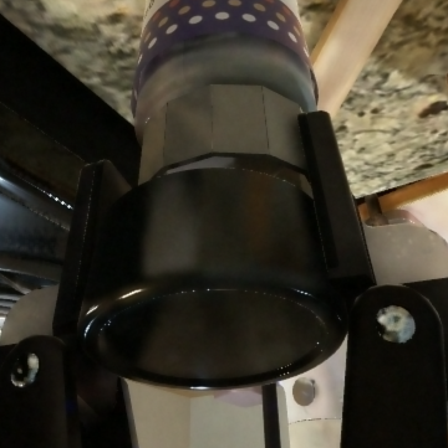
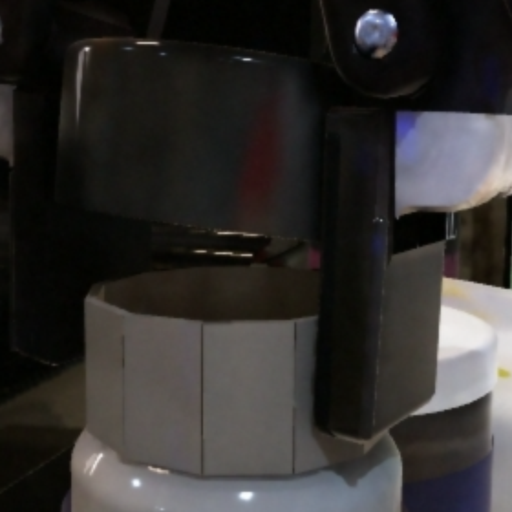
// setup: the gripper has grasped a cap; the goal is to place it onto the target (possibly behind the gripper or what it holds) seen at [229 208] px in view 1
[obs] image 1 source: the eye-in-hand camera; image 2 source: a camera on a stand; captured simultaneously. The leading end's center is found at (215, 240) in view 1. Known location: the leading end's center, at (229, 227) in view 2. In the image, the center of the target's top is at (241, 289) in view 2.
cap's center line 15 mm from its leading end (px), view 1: (214, 312)
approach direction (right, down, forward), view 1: [-0.01, -0.78, 0.62]
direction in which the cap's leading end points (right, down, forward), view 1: [0.01, -0.70, 0.72]
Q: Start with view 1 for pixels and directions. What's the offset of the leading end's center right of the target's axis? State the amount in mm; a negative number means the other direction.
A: -3
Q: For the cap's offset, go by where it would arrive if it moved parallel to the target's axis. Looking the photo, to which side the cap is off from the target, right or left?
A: Left
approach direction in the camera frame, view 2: [-0.02, 0.99, 0.12]
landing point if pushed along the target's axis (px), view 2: (229, 285)
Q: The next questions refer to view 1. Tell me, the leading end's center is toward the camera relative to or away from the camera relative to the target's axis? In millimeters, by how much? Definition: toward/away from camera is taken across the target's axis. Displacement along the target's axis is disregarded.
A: 1 mm toward
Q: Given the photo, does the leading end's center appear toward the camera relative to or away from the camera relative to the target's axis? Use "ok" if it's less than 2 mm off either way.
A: ok
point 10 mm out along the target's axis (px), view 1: (231, 251)
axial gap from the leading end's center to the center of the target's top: 8 mm
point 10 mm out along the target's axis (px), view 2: (241, 213)
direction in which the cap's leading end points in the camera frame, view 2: [-0.10, 1.00, 0.02]
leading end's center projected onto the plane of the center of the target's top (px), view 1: (214, 207)
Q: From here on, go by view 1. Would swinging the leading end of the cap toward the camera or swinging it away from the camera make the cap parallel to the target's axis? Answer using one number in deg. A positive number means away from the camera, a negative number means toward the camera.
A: -7
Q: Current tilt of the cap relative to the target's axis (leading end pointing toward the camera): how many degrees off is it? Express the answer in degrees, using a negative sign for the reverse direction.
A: -7
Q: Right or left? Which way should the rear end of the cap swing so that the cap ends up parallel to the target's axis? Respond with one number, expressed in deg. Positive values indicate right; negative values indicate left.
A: 1
